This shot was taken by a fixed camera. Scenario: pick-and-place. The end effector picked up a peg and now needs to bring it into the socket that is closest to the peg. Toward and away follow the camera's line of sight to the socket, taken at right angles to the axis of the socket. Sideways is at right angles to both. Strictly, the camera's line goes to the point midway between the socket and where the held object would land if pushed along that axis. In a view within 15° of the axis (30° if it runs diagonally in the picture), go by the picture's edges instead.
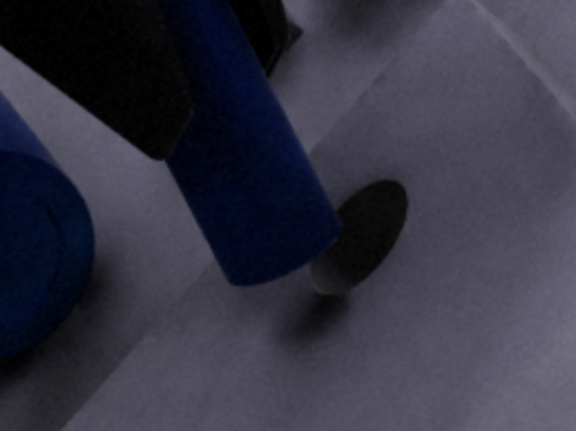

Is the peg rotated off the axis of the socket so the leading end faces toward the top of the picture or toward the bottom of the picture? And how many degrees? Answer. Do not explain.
Down, 24 degrees
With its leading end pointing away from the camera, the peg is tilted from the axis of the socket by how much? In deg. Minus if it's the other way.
-12
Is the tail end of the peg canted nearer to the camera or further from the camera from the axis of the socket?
Further
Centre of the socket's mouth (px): (357, 236)
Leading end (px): (286, 256)
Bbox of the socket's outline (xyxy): [309, 180, 405, 292]
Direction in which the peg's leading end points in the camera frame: [0.44, 0.85, 0.28]
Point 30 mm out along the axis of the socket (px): (189, 107)
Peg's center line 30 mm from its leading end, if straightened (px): (115, 126)
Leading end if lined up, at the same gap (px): (317, 205)
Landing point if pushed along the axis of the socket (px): (326, 286)
